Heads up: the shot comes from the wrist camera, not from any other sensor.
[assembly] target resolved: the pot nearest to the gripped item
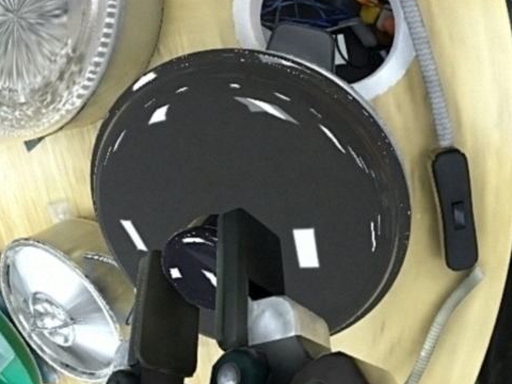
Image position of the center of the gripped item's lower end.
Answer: [234, 226]
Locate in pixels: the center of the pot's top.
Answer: [244, 218]
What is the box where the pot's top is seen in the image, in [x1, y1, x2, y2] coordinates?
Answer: [110, 48, 412, 346]
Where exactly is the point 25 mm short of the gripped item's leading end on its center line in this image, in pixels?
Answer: [209, 268]
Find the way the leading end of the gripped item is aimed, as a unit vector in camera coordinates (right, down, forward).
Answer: [0.40, -0.53, 0.74]
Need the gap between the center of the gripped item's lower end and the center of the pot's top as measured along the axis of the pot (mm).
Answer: 10 mm
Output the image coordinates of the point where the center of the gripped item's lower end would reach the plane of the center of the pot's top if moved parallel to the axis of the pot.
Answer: [241, 217]
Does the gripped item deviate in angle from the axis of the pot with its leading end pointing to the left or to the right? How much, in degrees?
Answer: Left, 1°
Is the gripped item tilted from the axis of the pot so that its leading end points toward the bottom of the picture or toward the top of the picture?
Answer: Up
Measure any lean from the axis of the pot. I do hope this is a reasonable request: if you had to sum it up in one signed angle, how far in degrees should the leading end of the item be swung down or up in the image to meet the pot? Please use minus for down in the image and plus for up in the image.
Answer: -8°
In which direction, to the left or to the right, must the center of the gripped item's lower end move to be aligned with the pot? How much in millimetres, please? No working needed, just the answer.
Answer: Right, 1 mm
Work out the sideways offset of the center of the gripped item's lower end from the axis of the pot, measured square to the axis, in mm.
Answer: 1 mm
